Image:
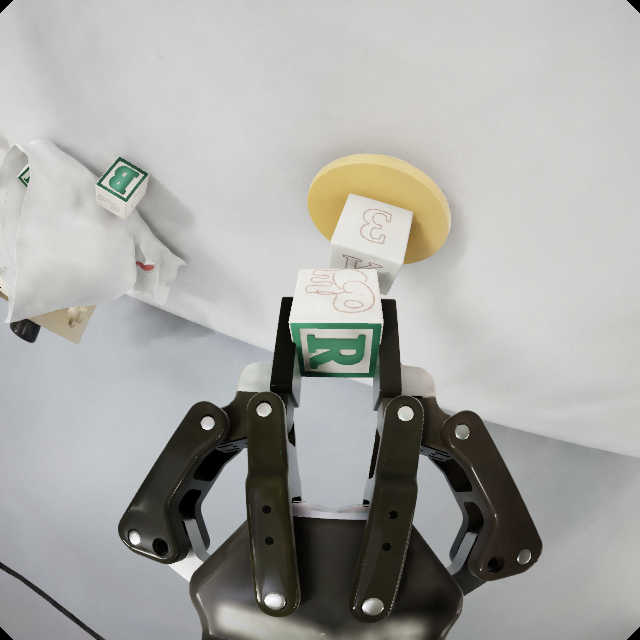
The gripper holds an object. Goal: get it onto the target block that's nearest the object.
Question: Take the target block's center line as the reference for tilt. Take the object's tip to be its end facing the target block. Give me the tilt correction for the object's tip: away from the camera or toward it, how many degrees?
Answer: Toward the camera, 26°
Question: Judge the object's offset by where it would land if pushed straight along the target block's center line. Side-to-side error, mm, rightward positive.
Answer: -6 mm
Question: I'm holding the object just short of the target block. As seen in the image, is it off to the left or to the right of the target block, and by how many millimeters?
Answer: To the left, 6 mm
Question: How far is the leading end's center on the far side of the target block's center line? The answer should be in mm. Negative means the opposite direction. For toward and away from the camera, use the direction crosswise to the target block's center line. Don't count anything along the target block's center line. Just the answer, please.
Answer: 1
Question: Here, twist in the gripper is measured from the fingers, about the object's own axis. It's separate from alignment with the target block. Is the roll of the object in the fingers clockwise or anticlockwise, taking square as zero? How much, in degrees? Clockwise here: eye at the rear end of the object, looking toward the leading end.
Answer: Anticlockwise, 1°
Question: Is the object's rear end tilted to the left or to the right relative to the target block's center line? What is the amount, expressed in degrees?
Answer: Right, 11°
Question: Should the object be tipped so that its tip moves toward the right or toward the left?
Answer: Its tip should move toward the right.
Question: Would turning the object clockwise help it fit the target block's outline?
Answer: Yes.
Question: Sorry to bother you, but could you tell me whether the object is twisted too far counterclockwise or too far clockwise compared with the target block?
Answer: Counterclockwise
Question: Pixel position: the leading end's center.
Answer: (338,297)
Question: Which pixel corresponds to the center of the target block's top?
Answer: (361,271)
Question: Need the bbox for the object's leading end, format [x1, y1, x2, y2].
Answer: [299, 267, 376, 323]
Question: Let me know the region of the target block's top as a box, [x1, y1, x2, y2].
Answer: [326, 241, 403, 297]
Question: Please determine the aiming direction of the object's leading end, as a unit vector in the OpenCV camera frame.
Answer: [0.07, -0.69, 0.72]
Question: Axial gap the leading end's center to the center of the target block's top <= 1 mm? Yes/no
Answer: No
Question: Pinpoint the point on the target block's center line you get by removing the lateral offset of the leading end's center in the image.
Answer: (352,300)
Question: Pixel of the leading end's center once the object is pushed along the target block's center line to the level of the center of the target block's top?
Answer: (348,268)
